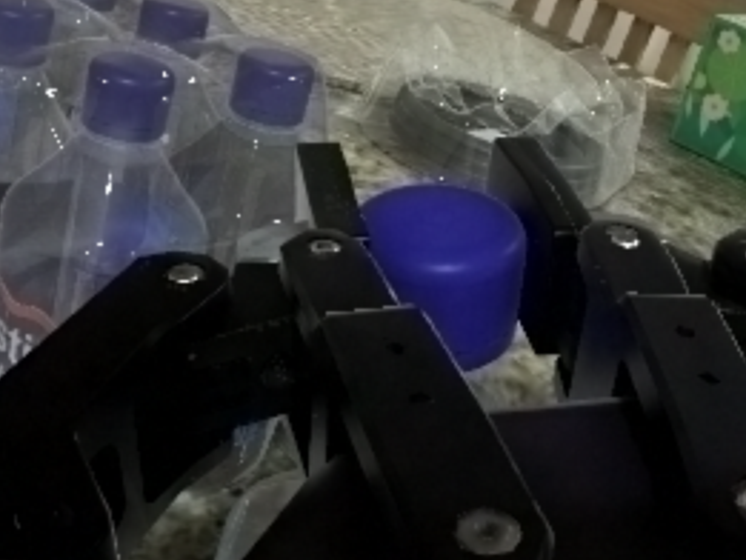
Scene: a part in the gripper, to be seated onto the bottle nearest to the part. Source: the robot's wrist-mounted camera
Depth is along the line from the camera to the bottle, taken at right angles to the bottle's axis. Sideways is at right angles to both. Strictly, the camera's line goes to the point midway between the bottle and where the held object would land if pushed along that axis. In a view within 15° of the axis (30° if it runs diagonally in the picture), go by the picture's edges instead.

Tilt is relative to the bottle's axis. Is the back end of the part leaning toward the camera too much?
Yes

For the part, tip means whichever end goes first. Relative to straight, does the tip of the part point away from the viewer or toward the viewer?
away

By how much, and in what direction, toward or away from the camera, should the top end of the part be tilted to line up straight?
8.2° away from the camera

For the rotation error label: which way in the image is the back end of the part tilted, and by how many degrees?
Left, 12.9°

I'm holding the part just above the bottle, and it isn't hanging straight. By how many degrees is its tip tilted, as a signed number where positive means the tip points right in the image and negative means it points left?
12.9°

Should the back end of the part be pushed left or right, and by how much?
Right, 12.9°

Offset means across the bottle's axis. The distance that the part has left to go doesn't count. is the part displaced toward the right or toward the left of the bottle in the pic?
toward the left

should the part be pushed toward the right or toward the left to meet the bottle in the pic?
toward the right

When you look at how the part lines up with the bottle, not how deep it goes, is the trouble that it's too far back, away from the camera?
No

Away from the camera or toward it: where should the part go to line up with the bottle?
Away from it

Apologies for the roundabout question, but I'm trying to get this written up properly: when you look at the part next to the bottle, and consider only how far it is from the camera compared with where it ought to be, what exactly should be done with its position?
Move it farther from the camera
